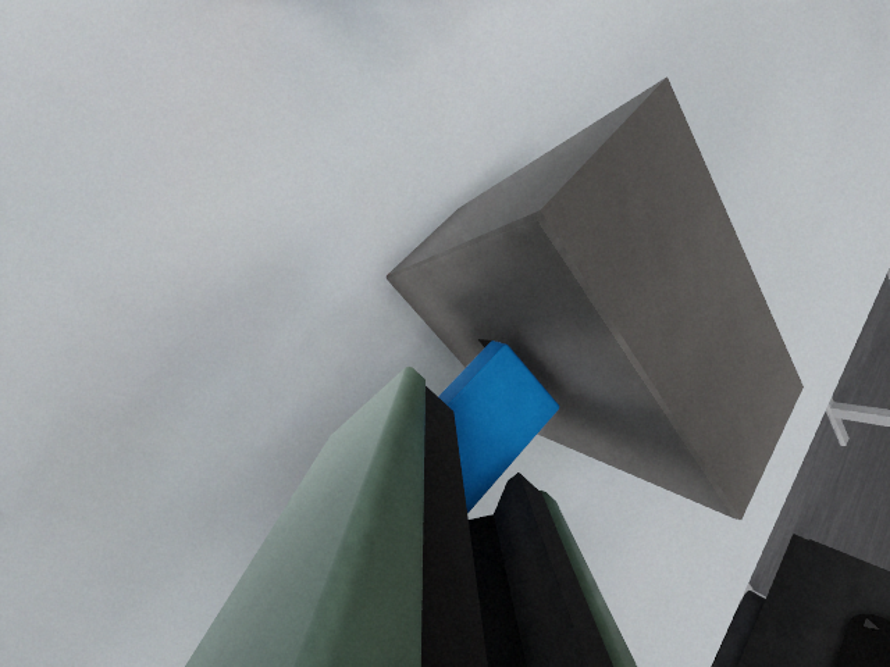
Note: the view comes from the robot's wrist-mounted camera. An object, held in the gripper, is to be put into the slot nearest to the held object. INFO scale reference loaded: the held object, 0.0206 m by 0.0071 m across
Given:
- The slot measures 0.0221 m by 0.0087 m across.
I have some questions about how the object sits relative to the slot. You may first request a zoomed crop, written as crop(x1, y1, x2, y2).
crop(440, 270, 670, 500)
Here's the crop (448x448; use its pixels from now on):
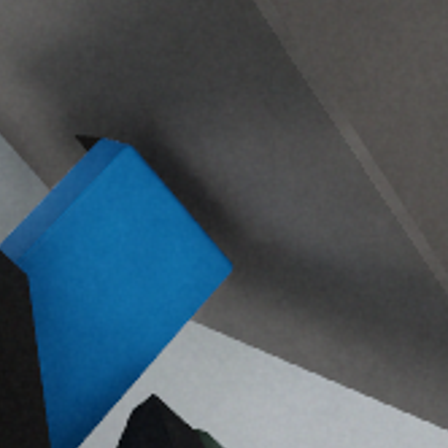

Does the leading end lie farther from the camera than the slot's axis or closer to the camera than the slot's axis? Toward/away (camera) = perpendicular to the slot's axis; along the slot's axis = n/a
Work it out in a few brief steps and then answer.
Leading end at (169, 201), slot at (137, 192)
Gap along the axis ≈ 3.5 mm
Pushed straight in, it lands at (187, 178)
Its miss has a component of 41.6 px closer to the camera
Scale that way ≈ 2.83 px/mm
Offset = 41.6 / 2.83 = 14.7 mm
Final answer: closer

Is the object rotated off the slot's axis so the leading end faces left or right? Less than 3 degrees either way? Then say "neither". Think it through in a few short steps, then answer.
Leading end at (169, 201)
20 mm back along its center line: (50, 331)
If it were straight, that would be at (60, 339)
The difference has a component of 12.3 px left
At about 9.52 px/mm, that's 12.3 / 9.52 = 1.3 mm
Its rear end leans asin(1.3 / 20) = 4° that way, so its leading end points right
Final answer: right

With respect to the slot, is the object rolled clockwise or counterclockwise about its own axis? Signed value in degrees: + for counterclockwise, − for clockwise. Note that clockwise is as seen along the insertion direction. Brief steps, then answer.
Across its leading end, its midline runs from (116, 138) to (219, 259)
Matched to the slot, that would run from (117, 138) to (217, 258)
So it's rolled about 2° counterclockwise
Final answer: 2

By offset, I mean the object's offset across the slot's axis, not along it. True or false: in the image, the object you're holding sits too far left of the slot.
False

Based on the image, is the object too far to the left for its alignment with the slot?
No

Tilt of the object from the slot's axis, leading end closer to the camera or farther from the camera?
closer

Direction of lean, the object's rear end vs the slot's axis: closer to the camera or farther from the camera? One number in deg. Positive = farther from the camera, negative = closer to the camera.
7
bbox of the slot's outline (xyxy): [73, 134, 201, 250]
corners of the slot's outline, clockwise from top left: (73, 134), (108, 137), (201, 250), (161, 239)
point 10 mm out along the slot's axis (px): (92, 247)
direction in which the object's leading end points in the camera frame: [0.69, -0.70, 0.17]
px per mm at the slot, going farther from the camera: 2.4
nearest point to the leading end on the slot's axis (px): (121, 211)
